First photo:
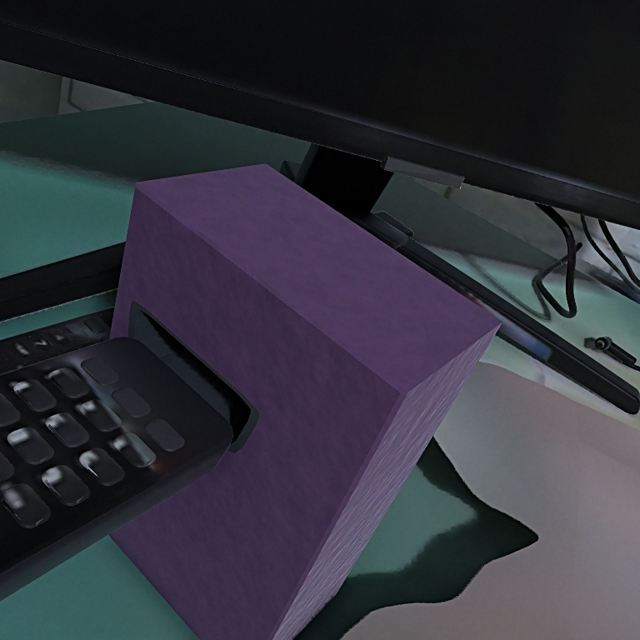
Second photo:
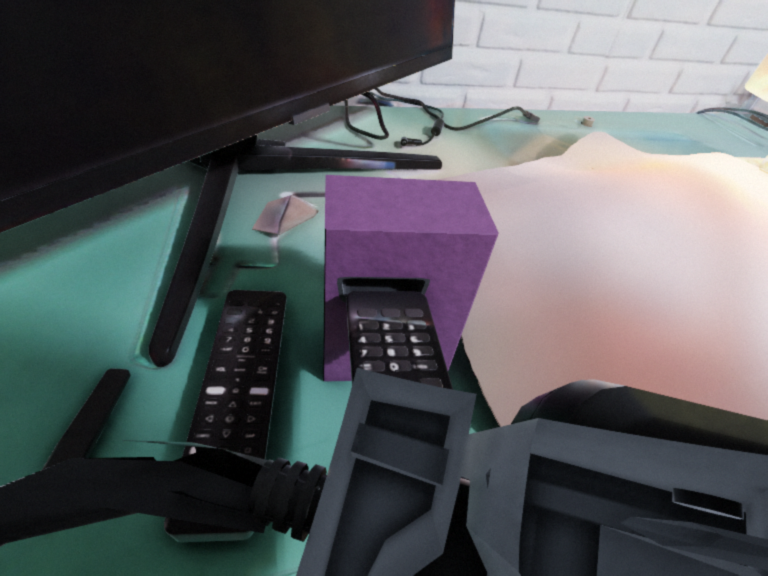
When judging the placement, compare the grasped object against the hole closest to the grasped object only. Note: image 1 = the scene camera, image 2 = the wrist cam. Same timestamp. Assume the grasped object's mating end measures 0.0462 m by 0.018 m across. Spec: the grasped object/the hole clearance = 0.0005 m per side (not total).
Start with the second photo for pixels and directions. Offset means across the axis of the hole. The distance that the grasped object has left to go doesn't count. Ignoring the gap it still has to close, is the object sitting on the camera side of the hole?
No
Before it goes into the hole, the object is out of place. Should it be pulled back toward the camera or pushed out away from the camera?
Pulled back
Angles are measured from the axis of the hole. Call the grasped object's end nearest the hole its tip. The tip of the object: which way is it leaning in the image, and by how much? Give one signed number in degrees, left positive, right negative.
2°
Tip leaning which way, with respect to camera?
Away from the camera.
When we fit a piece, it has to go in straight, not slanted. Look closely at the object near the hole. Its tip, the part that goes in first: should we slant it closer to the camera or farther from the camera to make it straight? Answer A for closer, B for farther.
A
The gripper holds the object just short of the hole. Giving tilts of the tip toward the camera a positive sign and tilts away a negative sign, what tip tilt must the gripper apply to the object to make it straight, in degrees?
+4°
